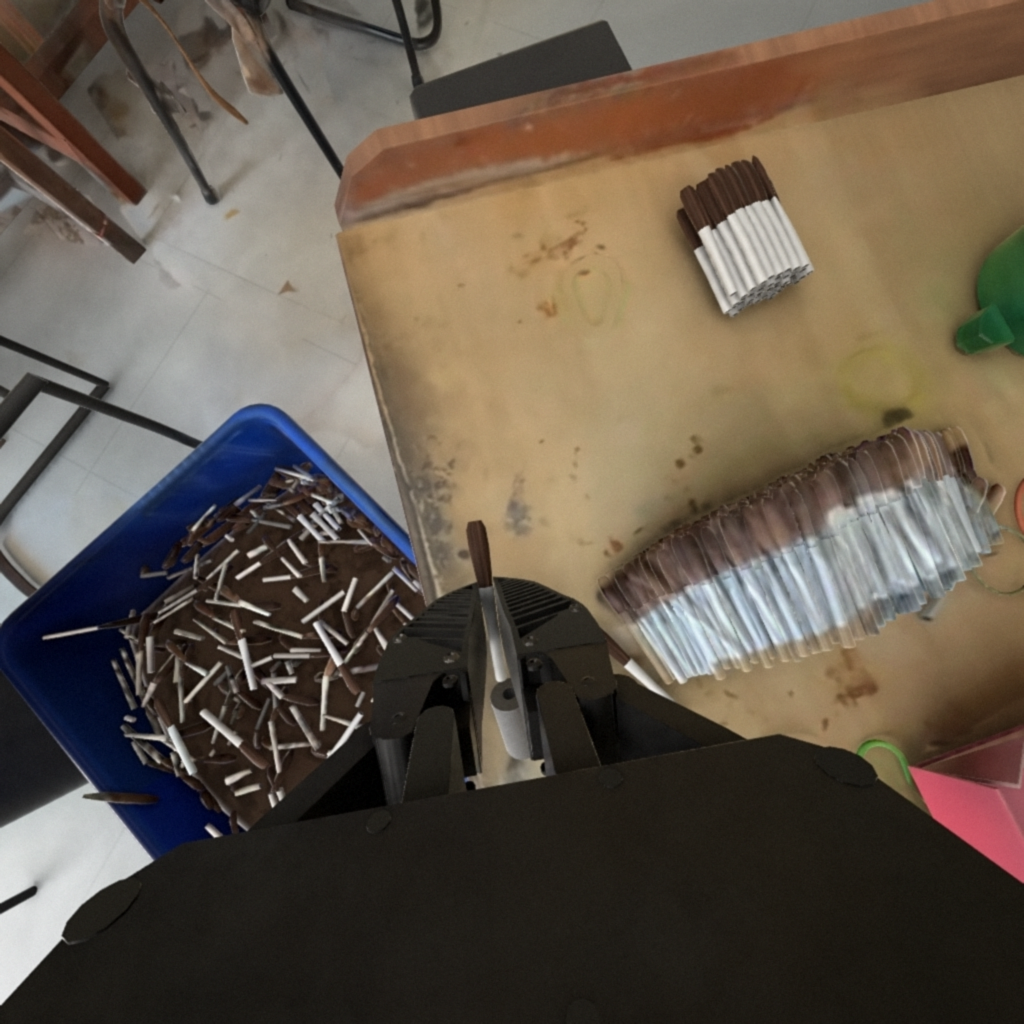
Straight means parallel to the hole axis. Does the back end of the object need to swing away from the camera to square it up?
No
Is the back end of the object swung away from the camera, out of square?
Yes
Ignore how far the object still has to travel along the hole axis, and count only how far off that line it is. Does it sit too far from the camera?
No.
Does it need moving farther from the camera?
Yes.
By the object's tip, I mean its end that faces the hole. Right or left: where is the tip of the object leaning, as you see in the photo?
left
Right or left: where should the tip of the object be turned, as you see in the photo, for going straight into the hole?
right
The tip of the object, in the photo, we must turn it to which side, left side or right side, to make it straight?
right
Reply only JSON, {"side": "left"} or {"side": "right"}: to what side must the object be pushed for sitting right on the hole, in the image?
{"side": "right"}
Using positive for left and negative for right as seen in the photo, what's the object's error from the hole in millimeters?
+1.2 mm
